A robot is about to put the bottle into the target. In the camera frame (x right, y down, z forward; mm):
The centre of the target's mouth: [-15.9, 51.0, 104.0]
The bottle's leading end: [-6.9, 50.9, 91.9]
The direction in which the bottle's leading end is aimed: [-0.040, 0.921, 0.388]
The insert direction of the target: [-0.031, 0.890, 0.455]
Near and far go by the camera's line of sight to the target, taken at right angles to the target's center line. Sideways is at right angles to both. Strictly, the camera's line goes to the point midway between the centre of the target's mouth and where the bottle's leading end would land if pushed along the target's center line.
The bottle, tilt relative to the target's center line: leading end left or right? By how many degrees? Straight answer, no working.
1° left
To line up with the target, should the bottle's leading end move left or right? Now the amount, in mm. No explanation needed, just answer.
7.3 mm left
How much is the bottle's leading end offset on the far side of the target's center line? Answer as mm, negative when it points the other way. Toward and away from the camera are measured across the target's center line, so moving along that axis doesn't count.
-11.8
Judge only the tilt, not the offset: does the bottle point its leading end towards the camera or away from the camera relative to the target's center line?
Towards
